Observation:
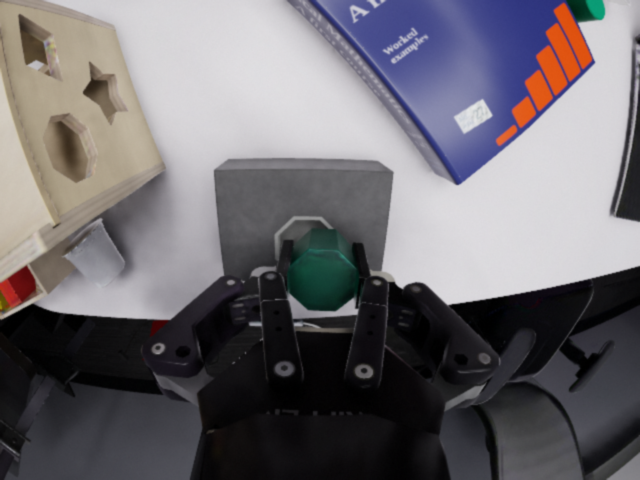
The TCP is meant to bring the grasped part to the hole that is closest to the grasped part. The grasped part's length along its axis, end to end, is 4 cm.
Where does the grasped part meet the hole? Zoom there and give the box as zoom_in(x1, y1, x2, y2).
zoom_in(240, 130, 410, 300)
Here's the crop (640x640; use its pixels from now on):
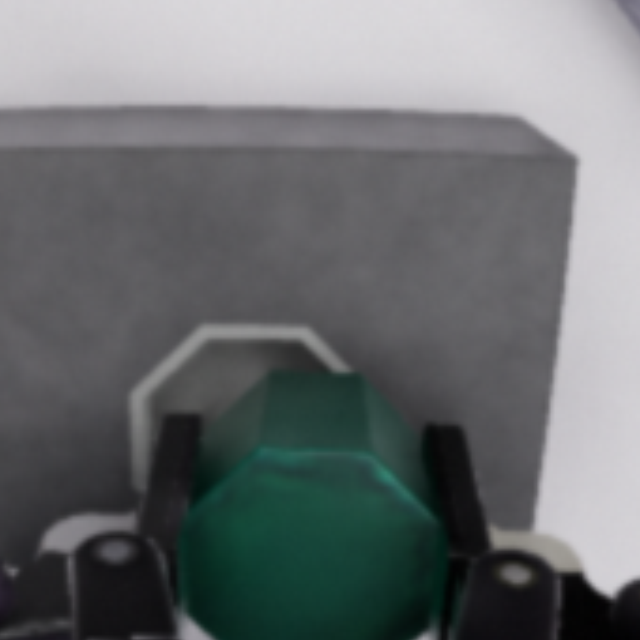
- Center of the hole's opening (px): (252, 441)
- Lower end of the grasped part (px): (311, 472)
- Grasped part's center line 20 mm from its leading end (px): (310, 519)
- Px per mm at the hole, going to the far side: 5.1
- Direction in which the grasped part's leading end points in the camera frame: [0.01, -0.32, 0.95]
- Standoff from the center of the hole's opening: 7.2 mm
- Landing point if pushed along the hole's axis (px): (308, 454)
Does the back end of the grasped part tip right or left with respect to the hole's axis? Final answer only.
Left
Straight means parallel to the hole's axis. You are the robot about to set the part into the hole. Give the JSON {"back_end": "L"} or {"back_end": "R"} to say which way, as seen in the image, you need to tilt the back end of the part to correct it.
{"back_end": "R"}
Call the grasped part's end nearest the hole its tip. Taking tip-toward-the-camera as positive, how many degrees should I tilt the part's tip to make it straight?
6.4 degrees
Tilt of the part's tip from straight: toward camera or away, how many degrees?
Away, 6.4°
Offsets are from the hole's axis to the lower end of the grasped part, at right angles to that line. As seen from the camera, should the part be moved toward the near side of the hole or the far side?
near
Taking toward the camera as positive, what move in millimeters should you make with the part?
3.9 mm
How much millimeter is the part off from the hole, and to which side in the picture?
9.7 mm to the right
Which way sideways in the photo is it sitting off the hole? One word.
right
